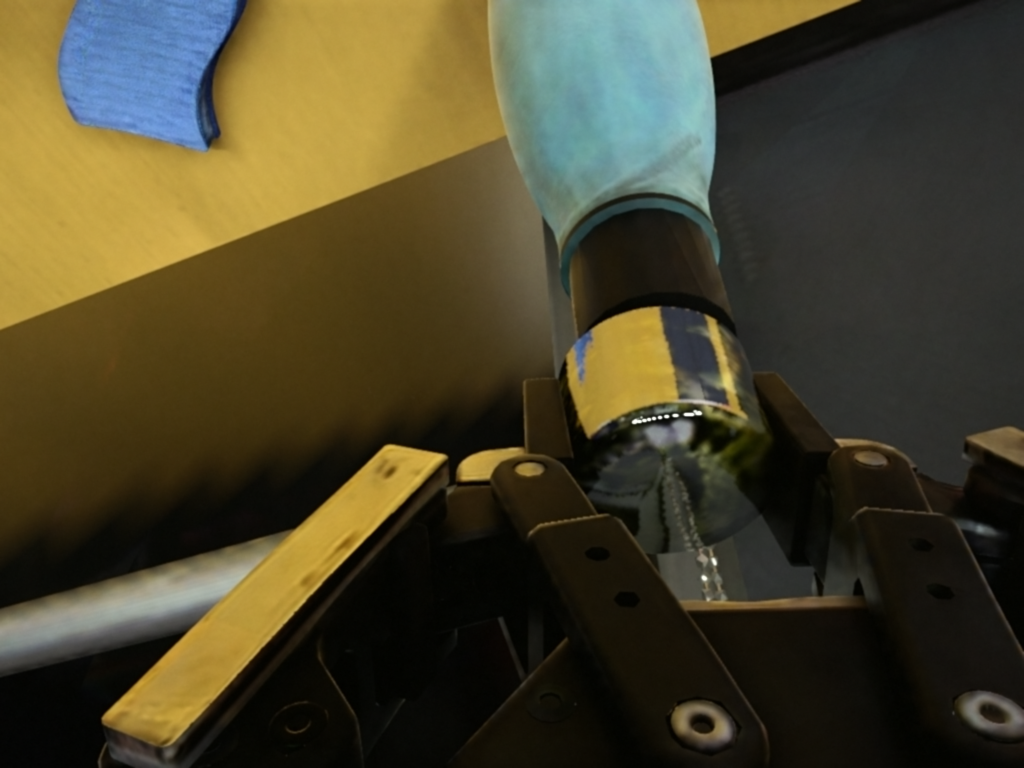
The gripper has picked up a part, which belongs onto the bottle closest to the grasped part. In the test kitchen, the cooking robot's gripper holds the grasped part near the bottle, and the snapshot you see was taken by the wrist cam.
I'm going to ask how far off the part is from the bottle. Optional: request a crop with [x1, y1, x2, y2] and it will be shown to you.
[400, 200, 810, 610]
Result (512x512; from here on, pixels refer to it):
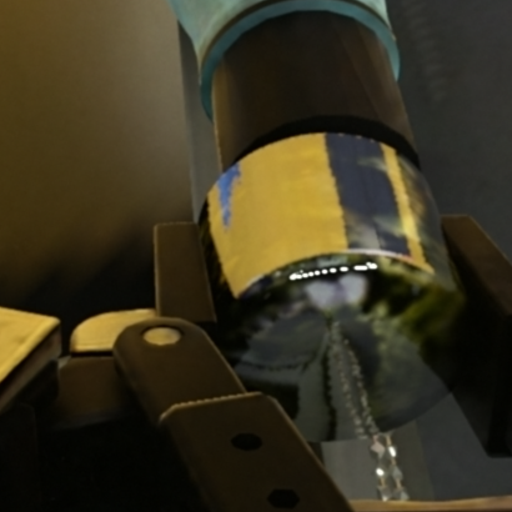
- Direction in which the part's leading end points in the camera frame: [0.01, -0.65, 0.76]
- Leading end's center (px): (314, 228)
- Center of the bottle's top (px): (321, 190)
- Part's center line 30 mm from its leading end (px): (339, 364)
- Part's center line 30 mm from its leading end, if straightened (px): (343, 379)
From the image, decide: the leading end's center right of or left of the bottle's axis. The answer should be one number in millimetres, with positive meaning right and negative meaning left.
-2.4
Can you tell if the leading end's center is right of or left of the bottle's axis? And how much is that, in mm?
Left, 2.4 mm
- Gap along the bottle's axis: 8.0 mm
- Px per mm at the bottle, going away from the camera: 4.1
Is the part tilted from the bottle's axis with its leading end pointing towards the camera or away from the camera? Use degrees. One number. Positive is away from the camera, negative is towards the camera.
7
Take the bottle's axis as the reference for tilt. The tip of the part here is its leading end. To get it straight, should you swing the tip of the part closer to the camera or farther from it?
closer
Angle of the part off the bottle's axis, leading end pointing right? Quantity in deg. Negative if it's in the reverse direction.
0
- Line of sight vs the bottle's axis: 46°
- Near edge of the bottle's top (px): (307, 117)
